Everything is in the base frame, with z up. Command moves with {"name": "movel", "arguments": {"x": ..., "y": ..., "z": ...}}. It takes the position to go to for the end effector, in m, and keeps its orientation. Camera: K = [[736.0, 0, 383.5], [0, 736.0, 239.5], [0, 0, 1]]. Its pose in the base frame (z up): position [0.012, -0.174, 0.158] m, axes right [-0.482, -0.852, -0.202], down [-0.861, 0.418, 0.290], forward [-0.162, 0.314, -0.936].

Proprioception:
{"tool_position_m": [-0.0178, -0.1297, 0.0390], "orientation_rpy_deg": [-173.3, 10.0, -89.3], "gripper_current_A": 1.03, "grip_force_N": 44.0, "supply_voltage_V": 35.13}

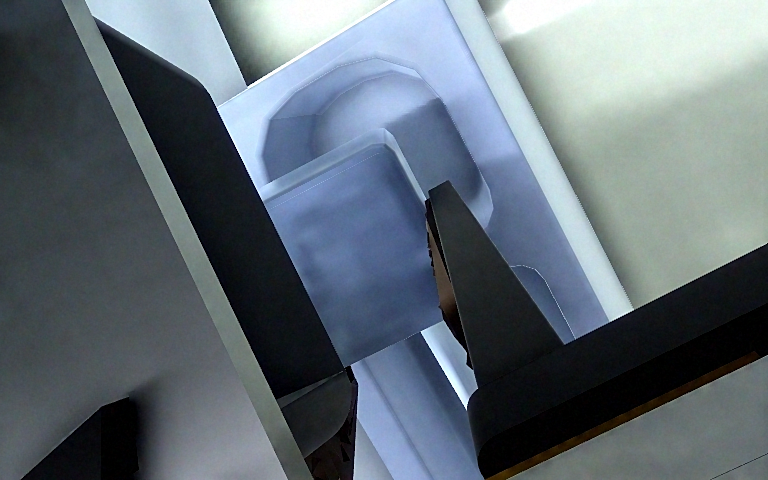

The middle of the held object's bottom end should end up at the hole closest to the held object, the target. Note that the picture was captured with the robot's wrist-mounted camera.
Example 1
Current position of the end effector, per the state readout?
[-0.0178, -0.1297, 0.0390]
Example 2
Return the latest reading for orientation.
[-173.3, 10.0, -89.3]
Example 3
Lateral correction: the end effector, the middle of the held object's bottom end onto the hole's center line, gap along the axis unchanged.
{"name": "movel", "arguments": {"x": -0.0116, "y": -0.1345, "z": 0.0390}}
